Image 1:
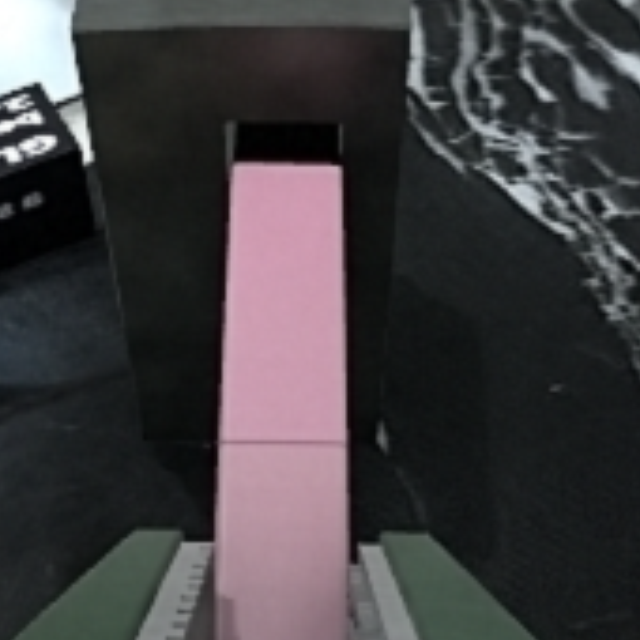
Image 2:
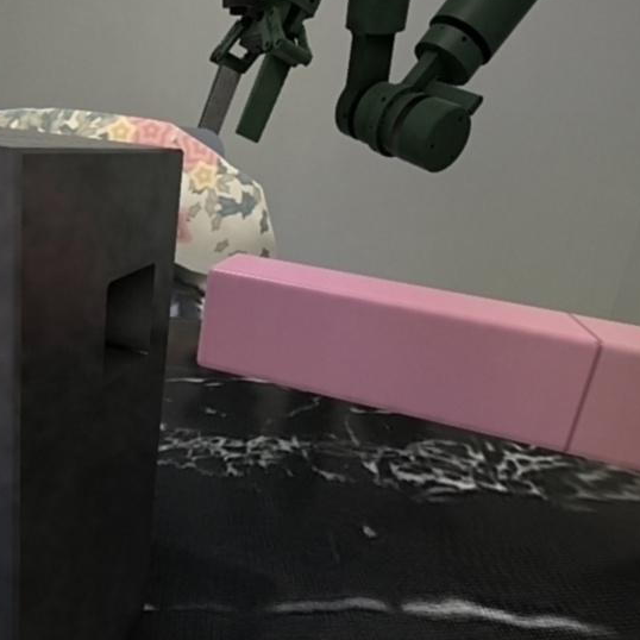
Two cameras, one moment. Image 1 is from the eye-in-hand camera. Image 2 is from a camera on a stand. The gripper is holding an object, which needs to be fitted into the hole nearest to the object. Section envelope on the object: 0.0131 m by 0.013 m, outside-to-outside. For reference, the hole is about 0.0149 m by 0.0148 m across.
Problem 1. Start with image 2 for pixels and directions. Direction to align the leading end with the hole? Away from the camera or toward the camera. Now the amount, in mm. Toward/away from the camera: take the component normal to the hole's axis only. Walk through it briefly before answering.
Image 2: leading end at [216, 305], hole at [130, 322]
Image 1: leading end at [286, 198], hole at [283, 162]
Let g be the gap along the axis, d the offset away from image 2's camera, and s the offset downward in image 2
s ≈ -4.7 mm
In image 2 it looks 10.7 mm out along the axis: 0.92 g + 0.4 d + 0.01 s = 10.7
In image 1 it looks 0.5 mm across the axis (right is positive): 0.95 d - 0.3 s = 0.5
Solving: g = 12.1 mm, d = -1.0 mm
Final answer: away, 1.0 mm
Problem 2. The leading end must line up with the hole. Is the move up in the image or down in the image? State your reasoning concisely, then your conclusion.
Leading end at [216, 305], hole at [130, 322]
Gap along the axis ≈ 12.1 mm
Pushed straight in, it lands at [134, 289]
Its miss has a component of 33.2 px up in the image
Scale that way ≈ 7.11 px/mm
Offset = 33.2 / 7.11 = 4.7 mm
Final answer: down
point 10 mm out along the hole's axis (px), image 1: [281, 213]
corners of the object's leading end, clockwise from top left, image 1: [232, 160], [341, 162], [336, 234], [233, 233]
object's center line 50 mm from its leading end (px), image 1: [281, 535]
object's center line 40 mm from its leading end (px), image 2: [540, 373]
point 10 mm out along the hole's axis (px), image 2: [196, 336]
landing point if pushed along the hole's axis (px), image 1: [288, 137]
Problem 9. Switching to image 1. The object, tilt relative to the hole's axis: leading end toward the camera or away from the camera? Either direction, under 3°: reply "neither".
neither
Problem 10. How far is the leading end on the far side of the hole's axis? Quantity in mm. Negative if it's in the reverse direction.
-4.7
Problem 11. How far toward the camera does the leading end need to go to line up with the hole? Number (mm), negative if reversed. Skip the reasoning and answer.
-4.7
